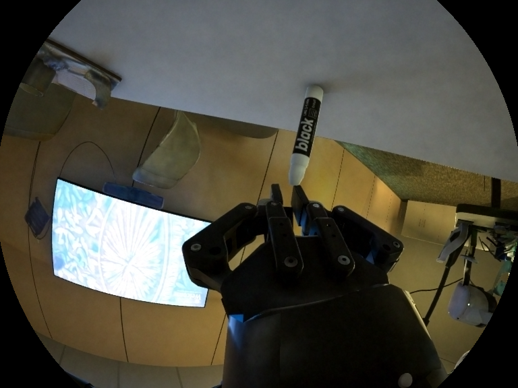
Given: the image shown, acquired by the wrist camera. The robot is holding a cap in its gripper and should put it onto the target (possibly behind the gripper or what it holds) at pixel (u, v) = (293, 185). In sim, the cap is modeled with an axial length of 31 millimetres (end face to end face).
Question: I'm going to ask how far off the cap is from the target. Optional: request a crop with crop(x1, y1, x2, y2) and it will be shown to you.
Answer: crop(240, 150, 340, 250)
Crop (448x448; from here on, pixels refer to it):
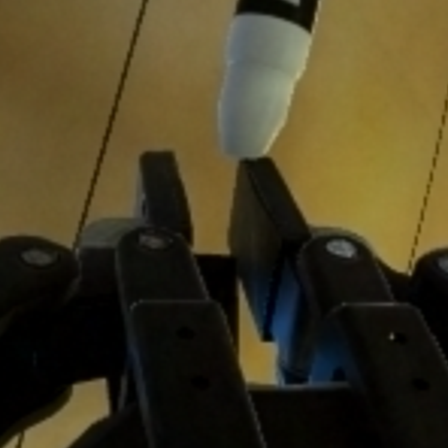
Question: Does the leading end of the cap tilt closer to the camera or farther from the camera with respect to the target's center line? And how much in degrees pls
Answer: 2 deg closer
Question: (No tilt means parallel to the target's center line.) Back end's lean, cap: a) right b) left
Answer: a
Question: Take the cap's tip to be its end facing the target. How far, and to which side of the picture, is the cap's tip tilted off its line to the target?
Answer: 12° to the left
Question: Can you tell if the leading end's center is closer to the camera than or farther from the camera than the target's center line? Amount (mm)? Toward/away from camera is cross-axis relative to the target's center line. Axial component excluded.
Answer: Hard to tell from this view: probably between 13 mm closer and 5 mm farther. A closer look or another angle would help.
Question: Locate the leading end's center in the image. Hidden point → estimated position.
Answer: (200, 253)
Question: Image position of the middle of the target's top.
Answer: (239, 159)
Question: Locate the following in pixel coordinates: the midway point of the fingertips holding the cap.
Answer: (200, 192)
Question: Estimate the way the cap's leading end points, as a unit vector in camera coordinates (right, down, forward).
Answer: [0.06, -1.00, 0.04]
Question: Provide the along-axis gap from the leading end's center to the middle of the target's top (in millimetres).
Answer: 21
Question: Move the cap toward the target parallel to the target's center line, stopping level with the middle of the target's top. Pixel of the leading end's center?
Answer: (226, 157)
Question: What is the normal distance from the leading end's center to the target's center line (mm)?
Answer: 3
